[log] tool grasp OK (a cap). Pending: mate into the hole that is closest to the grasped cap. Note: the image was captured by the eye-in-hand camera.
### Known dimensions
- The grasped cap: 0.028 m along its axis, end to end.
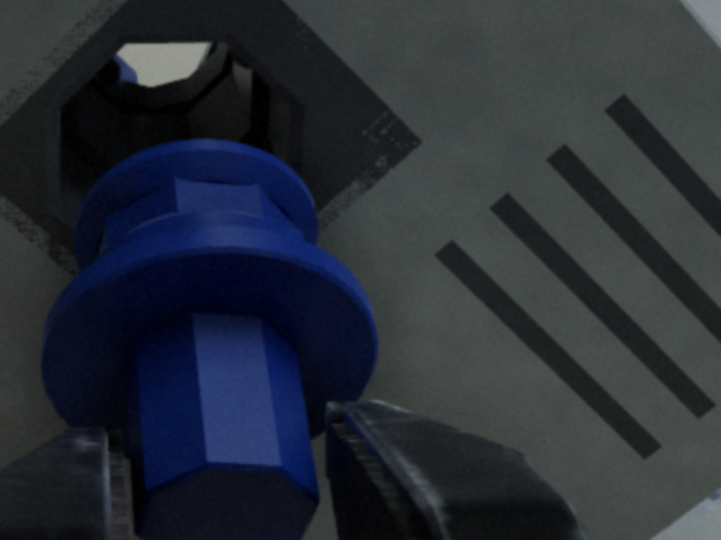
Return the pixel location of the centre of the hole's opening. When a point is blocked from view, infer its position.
[174, 155]

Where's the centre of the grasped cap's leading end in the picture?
[193, 212]

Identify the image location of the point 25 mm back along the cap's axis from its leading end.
[222, 482]

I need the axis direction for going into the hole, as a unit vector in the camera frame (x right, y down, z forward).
[-0.04, -0.46, 0.89]

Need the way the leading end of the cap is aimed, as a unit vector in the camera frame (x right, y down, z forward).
[-0.05, -0.72, 0.69]

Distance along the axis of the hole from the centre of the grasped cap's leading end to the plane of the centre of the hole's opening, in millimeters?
11 mm

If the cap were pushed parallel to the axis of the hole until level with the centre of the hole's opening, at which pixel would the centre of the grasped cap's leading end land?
[183, 157]

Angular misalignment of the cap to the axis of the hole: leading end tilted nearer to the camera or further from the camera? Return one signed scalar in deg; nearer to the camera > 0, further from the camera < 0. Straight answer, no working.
19

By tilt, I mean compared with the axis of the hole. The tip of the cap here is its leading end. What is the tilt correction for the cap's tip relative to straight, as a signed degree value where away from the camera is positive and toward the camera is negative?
+19°

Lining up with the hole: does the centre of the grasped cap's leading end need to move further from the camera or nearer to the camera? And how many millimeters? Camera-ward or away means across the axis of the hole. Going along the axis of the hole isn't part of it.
0 mm

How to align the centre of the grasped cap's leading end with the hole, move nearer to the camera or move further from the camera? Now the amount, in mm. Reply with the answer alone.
0 mm

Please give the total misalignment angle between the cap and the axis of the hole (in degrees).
19 deg
